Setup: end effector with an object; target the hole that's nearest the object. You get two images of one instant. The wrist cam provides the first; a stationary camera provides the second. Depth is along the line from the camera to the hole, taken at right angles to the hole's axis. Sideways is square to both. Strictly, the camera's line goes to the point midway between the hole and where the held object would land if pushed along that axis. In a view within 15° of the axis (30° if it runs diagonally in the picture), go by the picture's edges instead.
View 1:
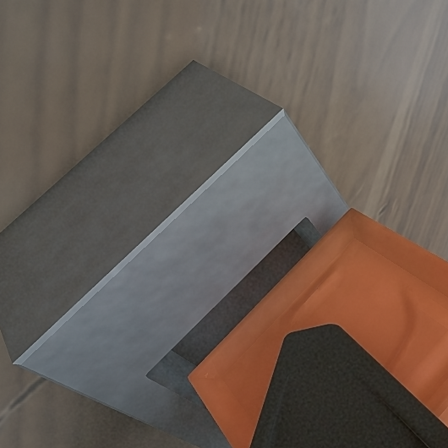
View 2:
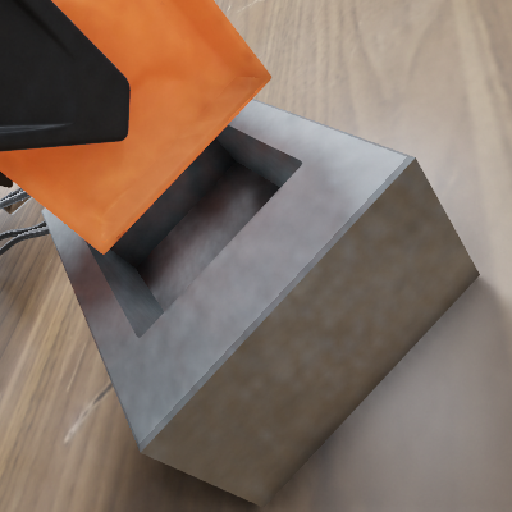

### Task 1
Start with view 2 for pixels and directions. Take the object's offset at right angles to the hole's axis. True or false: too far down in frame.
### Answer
False

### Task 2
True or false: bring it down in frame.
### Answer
True

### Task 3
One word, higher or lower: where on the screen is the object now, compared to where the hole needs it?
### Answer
higher

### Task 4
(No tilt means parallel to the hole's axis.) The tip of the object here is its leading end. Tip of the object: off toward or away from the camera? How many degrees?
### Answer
Toward, 6°

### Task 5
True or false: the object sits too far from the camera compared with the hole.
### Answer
True

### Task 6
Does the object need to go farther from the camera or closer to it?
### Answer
Closer to the camera, by 4.6 mm.
